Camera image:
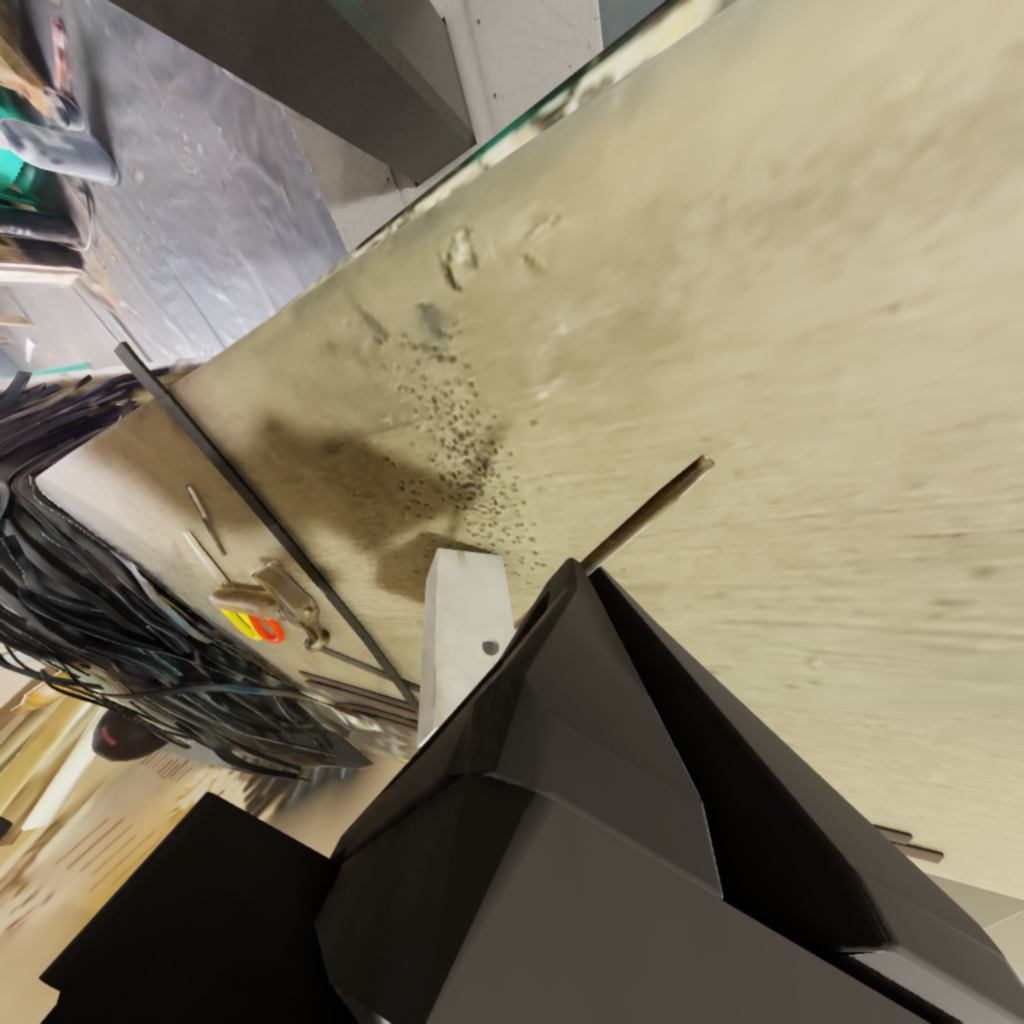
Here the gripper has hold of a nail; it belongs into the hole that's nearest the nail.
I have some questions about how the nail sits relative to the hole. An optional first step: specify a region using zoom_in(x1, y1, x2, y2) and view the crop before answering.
zoom_in(440, 600, 540, 700)
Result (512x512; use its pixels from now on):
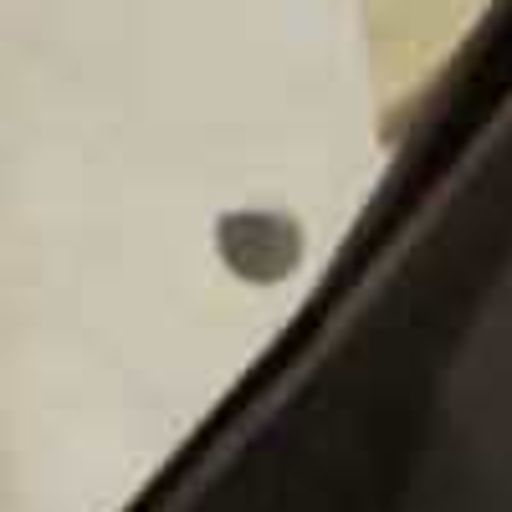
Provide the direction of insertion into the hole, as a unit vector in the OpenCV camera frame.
[-0.38, 0.69, 0.62]
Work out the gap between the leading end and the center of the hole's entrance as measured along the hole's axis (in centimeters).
3.15 cm
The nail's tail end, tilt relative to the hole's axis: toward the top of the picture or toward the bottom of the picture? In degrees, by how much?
Unclear from this view: somewhere between 14 degrees up and 28 degrees down. A closer look or another angle would help.
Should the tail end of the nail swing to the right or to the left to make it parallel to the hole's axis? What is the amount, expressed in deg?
Unclear from this view: somewhere between 40 degrees left and 2 degrees right. I'd look again from closer, or from another side.
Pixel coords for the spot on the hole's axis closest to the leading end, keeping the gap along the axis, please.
(383, 87)
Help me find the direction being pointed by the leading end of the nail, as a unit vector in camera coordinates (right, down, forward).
[-0.42, 0.63, 0.65]
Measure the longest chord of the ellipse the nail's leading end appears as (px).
67 px
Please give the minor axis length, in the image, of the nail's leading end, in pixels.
53 px
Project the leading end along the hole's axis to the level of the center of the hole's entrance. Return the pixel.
(271, 283)
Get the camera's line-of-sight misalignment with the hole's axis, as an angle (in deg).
29 degrees
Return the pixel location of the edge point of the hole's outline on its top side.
(262, 190)
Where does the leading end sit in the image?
(400, 137)
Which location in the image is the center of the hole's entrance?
(259, 236)
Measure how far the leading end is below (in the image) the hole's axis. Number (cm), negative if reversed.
0.42
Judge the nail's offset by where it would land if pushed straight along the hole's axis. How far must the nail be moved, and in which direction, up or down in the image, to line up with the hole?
4.2 mm up
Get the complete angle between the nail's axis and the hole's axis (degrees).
4 degrees
